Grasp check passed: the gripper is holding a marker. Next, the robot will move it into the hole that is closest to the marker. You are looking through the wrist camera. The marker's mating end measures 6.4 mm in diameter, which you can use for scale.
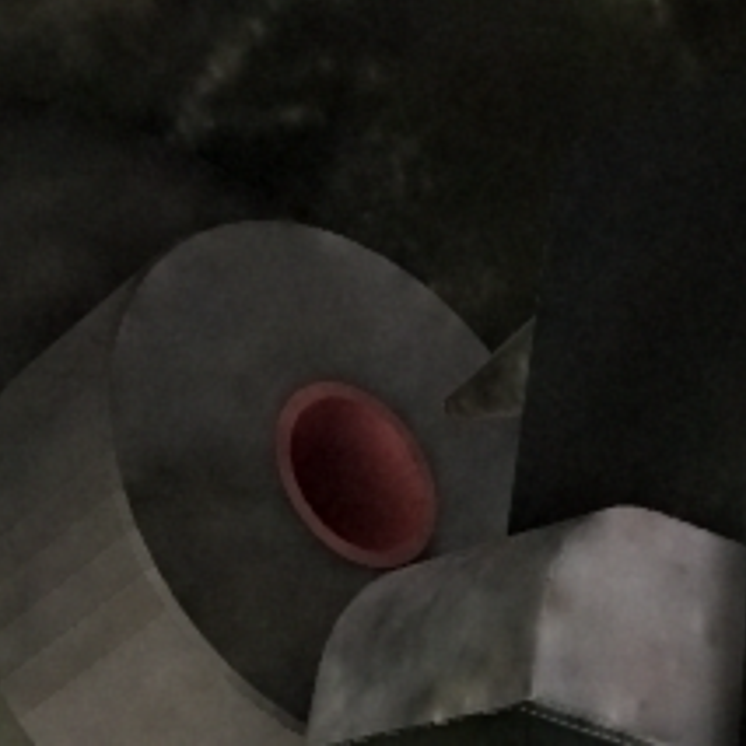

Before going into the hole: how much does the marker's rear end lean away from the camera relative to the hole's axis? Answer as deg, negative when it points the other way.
-10
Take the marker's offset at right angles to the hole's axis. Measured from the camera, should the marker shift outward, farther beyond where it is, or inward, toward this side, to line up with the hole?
Inward
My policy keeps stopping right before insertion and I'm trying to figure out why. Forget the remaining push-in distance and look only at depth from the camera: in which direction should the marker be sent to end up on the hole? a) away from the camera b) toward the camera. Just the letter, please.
b
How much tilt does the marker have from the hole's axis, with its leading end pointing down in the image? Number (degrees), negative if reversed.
-8
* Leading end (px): (449, 410)
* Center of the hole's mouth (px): (357, 472)
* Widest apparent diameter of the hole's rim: 169 px
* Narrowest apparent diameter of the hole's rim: 114 px
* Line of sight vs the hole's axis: 49°
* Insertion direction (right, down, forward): [-0.69, 0.57, 0.45]
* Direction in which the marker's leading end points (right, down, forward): [-0.69, 0.41, 0.60]
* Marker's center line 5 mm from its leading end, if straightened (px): (499, 372)
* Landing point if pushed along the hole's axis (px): (375, 464)
